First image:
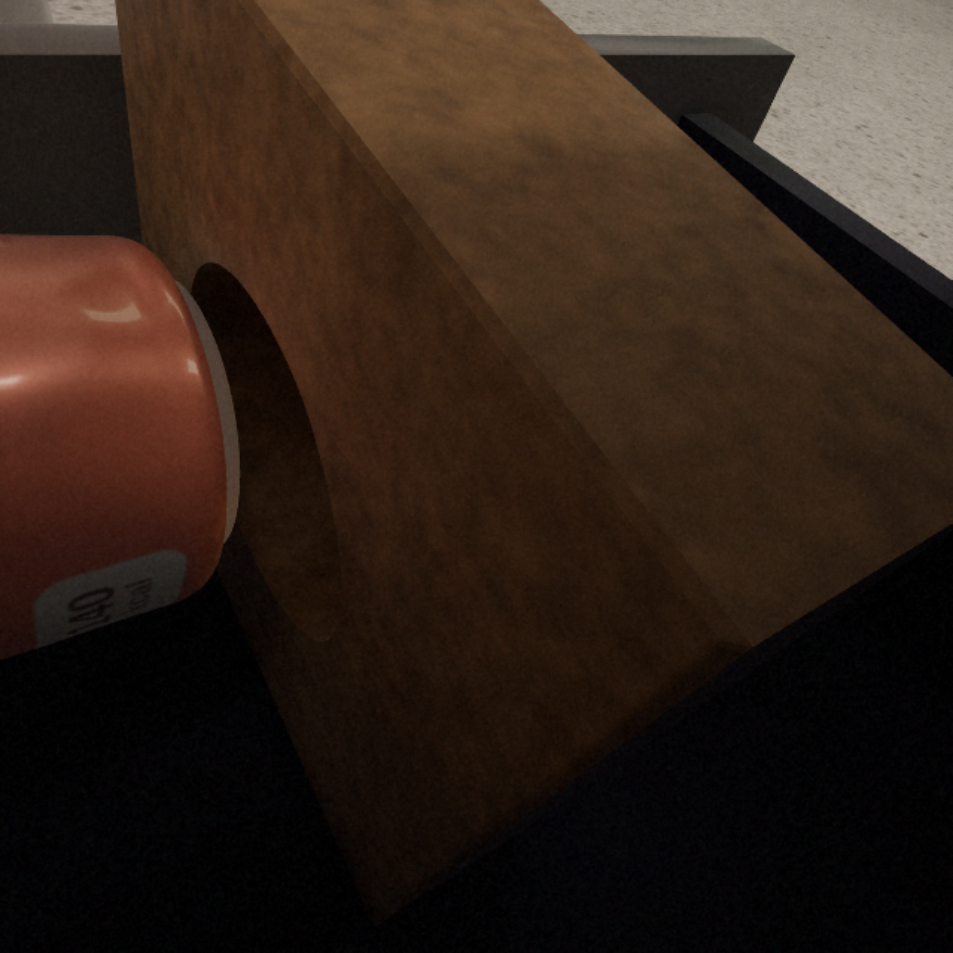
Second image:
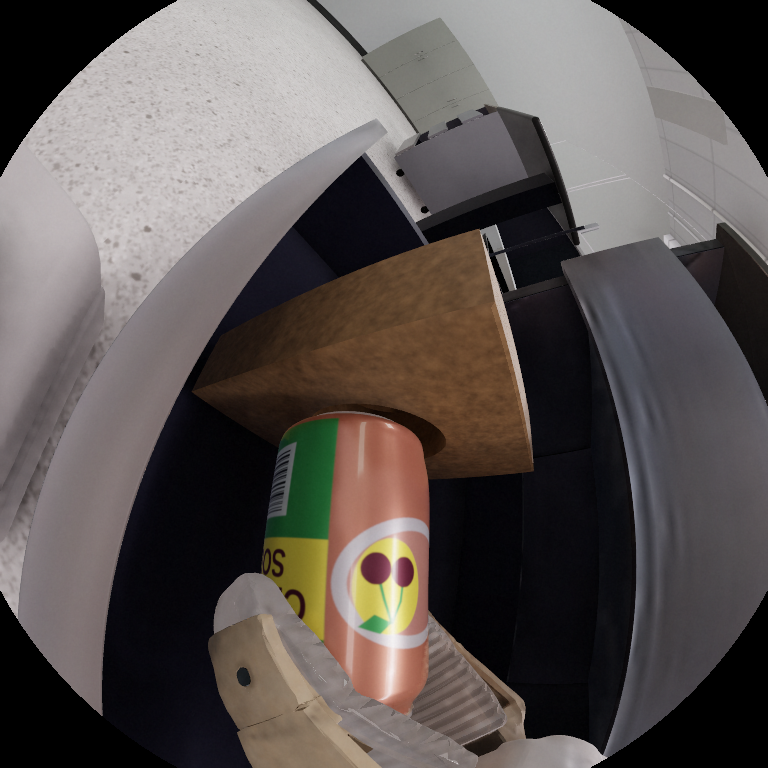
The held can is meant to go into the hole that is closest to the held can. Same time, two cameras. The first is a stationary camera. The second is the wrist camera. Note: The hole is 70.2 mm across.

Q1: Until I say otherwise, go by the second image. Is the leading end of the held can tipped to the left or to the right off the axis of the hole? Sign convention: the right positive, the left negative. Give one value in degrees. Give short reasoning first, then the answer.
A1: Leading end at (353, 439)
50 mm back along its center line: (347, 545)
If it were straight, that would be at (333, 544)
The difference has a component of 14.3 px to the right
At about 2.42 px/mm, that's 14.3 / 2.42 = 5.9 mm
Its rear end leans asin(5.9 / 50) = 7° that way, so its leading end points to the left
Final answer: -7

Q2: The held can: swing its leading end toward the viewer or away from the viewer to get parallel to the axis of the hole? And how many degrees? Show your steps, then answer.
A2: If it were straight, the held can would be seen about 68° from end-on
It's seen about 64° from end-on
Its rear end leans 68 - 64 = 4° toward the viewer, so its leading end points away from the viewer
Final answer: toward, 4°

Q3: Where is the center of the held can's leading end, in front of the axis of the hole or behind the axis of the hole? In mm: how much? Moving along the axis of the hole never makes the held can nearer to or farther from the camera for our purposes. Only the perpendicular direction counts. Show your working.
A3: The second image: leading end at (353, 439), hole at (377, 438)
The first image: leading end at (187, 416), hole at (256, 458)
Let g be the gap along the axis, d the offset away from the second image's camera, and s the offset to the right in the second image
s ≈ -11.5 mm
In the second image it looks 2.3 mm out along the axis: 0.92 g + 0.39 d + 0.02 s = 2.3
In the first image it looks -11.0 mm across the axis (down is positive): 1.0 d + 0.01 s = -11.0
Solving: g = 7.4 mm, d = -10.9 mm
Final answer: in front, 10.9 mm

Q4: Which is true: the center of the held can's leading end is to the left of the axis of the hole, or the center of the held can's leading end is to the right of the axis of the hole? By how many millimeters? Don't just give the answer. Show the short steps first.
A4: Leading end at (353, 439), hole at (377, 438)
Gap along the axis ≈ 7.2 mm
Pushed straight in, it lands at (356, 425)
Its miss has a component of 23.1 px to the left
Scale that way ≈ 2.01 px/mm
Offset = 23.1 / 2.01 = 11.5 mm
Final answer: left, 11.5 mm

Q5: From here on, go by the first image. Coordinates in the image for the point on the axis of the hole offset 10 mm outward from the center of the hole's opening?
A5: (201, 473)

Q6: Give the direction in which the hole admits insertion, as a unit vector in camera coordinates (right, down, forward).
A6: [0.82, -0.28, 0.49]

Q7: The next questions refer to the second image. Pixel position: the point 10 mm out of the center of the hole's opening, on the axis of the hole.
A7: (374, 456)

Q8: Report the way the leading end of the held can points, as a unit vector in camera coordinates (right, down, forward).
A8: [0.01, -0.80, 0.60]

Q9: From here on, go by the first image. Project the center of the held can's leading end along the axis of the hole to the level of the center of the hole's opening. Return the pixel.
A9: (225, 407)
